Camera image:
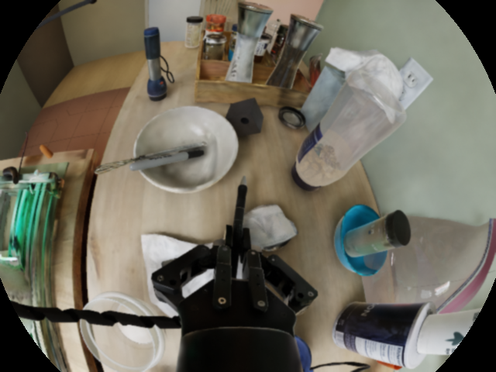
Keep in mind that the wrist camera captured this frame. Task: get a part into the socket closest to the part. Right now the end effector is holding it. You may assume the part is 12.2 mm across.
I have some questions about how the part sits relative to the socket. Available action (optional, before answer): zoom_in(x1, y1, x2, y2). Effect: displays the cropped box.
zoom_in(160, 90, 310, 240)
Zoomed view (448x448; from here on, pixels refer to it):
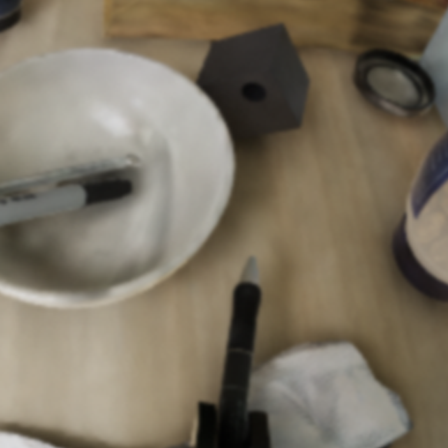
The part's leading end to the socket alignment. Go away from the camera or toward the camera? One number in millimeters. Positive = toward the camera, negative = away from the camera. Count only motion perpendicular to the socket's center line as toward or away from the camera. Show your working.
Leading end at (252, 257), socket at (253, 92)
Gap along the axis ≈ 96.5 mm
Pushed straight in, it lands at (286, 106)
Its miss has a component of 6.0 px away from the camera
Scale that way ≈ 1.36 px/mm
Offset = 6.0 / 1.36 = 4.4 mm
Answer: 4.4
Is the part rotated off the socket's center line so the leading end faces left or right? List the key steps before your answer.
Leading end at (252, 257)
50 mm back along its center line: (237, 366)
If it were straight, that would be at (229, 365)
The difference has a component of 8.8 px right
At about 2.56 px/mm, that's 8.8 / 2.56 = 3.4 mm
Its tail end leans asin(3.4 / 50) = 4° that way, so its leading end points left
Answer: Left
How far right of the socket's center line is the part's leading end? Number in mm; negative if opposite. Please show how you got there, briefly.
Leading end at (252, 257), socket at (253, 92)
Gap along the axis ≈ 96.5 mm
Pushed straight in, it lands at (286, 106)
Its miss has a component of 34.8 px right
Scale that way ≈ 1.88 px/mm
Offset = 34.8 / 1.88 = 18.5 mm
Answer: 18.5
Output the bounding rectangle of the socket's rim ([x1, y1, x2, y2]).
[241, 82, 266, 101]
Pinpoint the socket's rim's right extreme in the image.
(266, 95)
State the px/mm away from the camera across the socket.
1.4
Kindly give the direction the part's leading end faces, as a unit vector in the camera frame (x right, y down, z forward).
[0.11, -0.87, 0.47]
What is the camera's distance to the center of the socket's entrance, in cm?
29.2 cm
